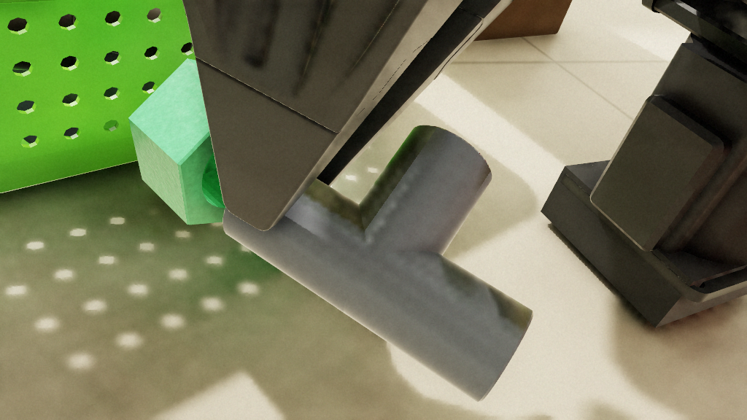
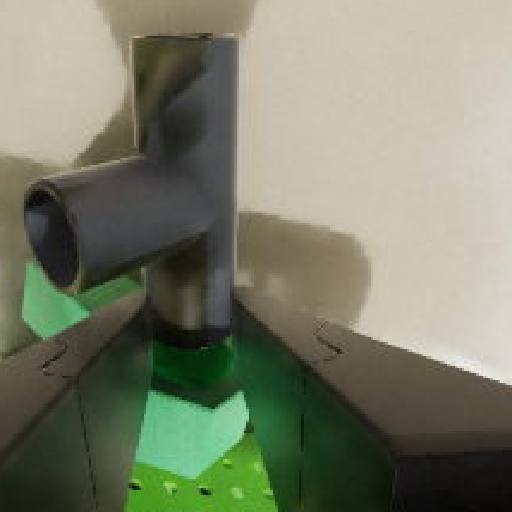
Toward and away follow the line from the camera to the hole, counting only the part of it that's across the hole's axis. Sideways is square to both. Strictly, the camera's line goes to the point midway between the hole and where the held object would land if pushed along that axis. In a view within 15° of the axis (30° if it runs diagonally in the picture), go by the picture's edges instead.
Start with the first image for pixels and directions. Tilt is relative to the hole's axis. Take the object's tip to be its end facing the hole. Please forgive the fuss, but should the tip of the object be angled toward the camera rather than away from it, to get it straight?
No
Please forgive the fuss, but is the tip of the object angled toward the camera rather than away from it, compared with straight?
Yes
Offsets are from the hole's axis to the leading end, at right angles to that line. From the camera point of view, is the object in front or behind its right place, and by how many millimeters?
Behind, 3.2 mm
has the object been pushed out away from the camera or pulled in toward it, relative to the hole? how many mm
pushed out away from the camera, 3.2 mm
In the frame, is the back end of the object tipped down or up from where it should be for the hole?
up
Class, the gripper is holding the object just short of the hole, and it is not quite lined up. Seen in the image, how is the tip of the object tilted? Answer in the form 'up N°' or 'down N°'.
down 8°
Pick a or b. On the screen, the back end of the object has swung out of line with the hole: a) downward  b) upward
b
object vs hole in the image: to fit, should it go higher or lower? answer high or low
high
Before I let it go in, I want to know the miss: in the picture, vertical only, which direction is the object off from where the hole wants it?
Down
